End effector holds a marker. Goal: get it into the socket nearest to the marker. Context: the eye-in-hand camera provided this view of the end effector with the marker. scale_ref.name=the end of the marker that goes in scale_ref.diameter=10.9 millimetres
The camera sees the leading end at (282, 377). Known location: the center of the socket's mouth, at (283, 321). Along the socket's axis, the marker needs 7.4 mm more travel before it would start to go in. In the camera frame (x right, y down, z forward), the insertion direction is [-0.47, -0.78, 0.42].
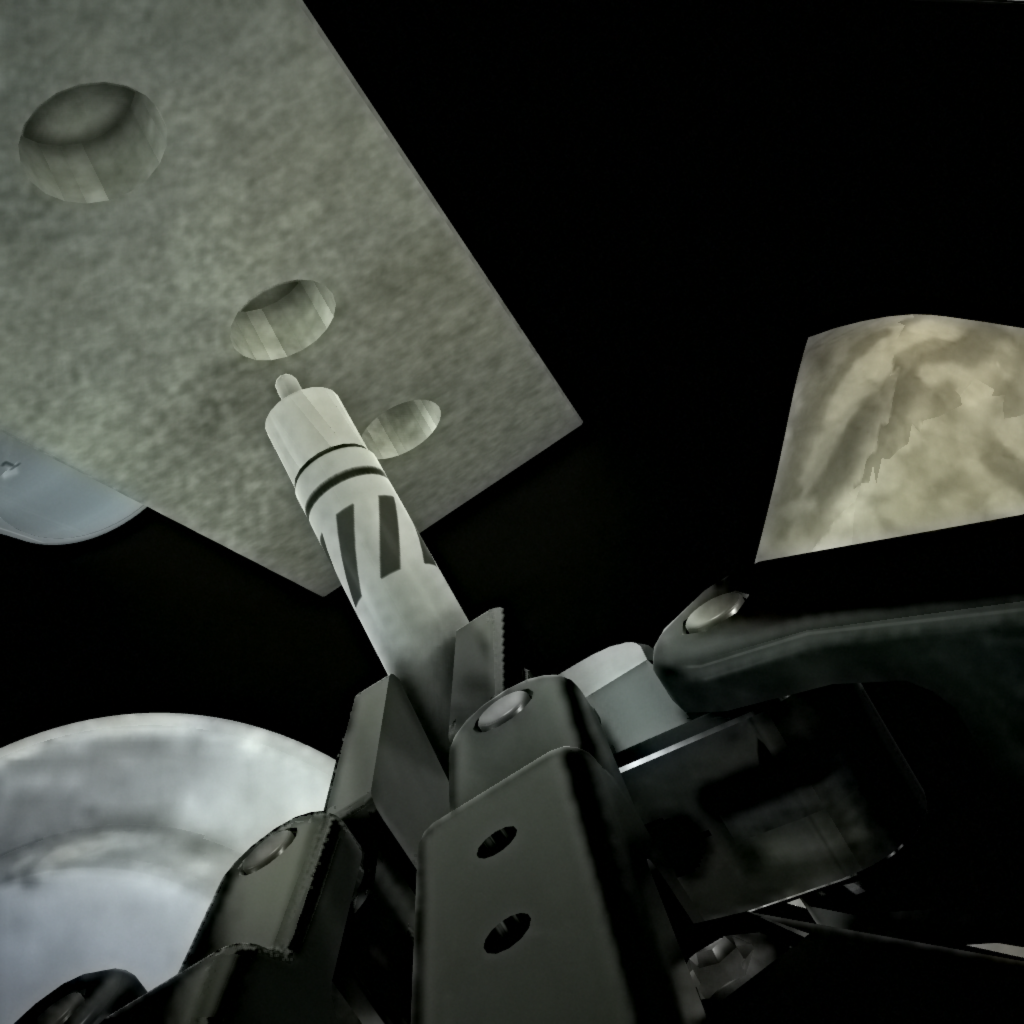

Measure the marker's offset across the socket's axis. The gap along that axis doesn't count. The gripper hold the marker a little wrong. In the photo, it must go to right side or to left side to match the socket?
Right side

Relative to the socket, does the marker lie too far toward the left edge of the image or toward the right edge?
It lies too far toward the left edge.

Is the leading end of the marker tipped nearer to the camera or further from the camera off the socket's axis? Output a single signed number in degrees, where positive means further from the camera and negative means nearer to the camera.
1.8

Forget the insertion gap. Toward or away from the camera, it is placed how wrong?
Too far away from the camera

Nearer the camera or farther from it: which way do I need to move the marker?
Nearer the camera.

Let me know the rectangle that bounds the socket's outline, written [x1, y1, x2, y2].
[230, 279, 334, 360]

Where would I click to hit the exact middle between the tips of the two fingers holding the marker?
(472, 723)

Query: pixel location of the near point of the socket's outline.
(266, 288)

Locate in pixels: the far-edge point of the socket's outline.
(299, 351)

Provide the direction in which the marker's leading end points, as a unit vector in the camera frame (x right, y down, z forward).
[-0.47, -0.76, 0.44]

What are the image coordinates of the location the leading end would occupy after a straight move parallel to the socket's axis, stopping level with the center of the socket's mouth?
(262, 339)

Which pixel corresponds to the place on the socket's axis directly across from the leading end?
(304, 358)
